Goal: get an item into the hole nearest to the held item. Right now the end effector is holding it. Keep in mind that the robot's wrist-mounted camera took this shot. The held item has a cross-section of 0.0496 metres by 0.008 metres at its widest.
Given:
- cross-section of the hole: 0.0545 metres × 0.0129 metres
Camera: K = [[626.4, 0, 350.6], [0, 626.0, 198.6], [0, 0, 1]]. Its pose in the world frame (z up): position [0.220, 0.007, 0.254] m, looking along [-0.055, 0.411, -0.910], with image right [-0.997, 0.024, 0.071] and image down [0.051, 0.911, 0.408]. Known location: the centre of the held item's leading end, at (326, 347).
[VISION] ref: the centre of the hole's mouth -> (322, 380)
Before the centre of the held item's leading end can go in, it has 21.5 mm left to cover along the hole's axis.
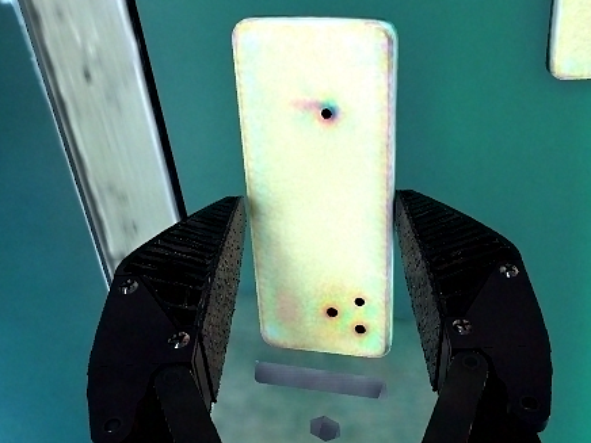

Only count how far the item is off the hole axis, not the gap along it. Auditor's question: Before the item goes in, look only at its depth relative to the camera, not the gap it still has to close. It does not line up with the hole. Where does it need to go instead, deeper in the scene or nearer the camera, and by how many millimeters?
Deeper in the scene, 7.5 mm
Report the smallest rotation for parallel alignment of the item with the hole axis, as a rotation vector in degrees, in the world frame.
[2, 0, -15]
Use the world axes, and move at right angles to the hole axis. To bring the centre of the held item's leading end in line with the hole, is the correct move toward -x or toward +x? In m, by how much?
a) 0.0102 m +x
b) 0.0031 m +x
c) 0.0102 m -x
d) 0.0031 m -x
d
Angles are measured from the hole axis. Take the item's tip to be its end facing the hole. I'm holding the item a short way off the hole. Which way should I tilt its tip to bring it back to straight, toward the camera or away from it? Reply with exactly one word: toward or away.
toward
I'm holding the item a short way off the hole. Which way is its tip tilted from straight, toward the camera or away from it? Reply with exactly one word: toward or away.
away
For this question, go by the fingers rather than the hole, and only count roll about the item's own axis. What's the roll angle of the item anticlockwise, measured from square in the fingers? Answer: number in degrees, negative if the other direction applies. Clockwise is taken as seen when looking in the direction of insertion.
-14
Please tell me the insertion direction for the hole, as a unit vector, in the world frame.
[0.26, 0.97, 0.00]
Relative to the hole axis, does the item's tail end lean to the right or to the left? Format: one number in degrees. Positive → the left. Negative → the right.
14
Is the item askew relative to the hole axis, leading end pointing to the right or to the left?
Right
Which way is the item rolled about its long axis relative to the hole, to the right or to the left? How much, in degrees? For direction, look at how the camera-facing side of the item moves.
Left, 15°
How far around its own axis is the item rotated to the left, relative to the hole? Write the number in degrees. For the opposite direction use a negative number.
15
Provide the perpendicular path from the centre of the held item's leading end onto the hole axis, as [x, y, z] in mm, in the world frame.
[-3.1, 0.8, -7.0]
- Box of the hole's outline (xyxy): [254, 360, 389, 400]
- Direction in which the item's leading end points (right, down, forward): [0.02, 0.90, 0.44]
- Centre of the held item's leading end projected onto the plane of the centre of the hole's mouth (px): (314, 391)
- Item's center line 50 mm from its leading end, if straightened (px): (358, 232)
